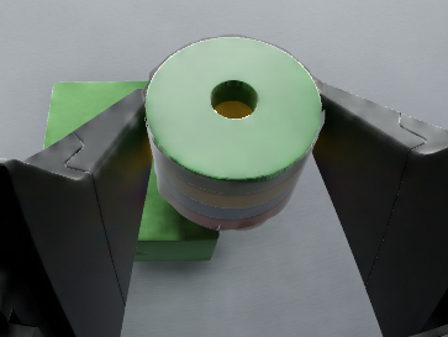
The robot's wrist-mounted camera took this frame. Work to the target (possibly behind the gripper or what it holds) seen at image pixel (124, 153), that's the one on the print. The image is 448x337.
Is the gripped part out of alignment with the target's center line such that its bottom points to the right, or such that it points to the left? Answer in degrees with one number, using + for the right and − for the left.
0
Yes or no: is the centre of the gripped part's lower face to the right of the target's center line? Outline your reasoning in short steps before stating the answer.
Bottom at (227, 163), target at (124, 153)
Gap along the axis ≈ 13.9 mm
Pushed straight on, it lands at (224, 177)
Its miss has a component of 96.0 px to the right
Scale that way ≈ 2.98 px/mm
Offset = 96.0 / 2.98 = 32.2 mm
Final answer: Yes
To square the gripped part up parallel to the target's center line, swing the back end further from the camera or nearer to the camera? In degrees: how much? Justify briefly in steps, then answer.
If it were straight, the gripped part would be seen about 21° from end-on
It's seen about 28° from end-on
Its back end leans 28 - 21 = 7° further from the camera, so its bottom points nearer to the camera
Final answer: Nearer, 7°
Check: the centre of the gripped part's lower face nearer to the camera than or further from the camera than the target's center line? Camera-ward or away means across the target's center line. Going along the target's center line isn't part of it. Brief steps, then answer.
Bottom at (227, 163), target at (124, 153)
Gap along the axis ≈ 13.9 mm
Pushed straight on, it lands at (224, 177)
Its miss has a component of 35.8 px nearer to the camera
Scale that way ≈ 2.76 px/mm
Offset = 35.8 / 2.76 = 13.0 mm
Final answer: Nearer
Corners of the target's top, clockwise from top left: (50, 82), (208, 76), (221, 236), (31, 235)
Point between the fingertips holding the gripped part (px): (220, 104)
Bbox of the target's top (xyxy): [31, 76, 221, 236]
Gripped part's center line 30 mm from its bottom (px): (232, 105)
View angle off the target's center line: 24°
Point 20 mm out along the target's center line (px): (115, 128)
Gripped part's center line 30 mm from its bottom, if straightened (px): (236, 118)
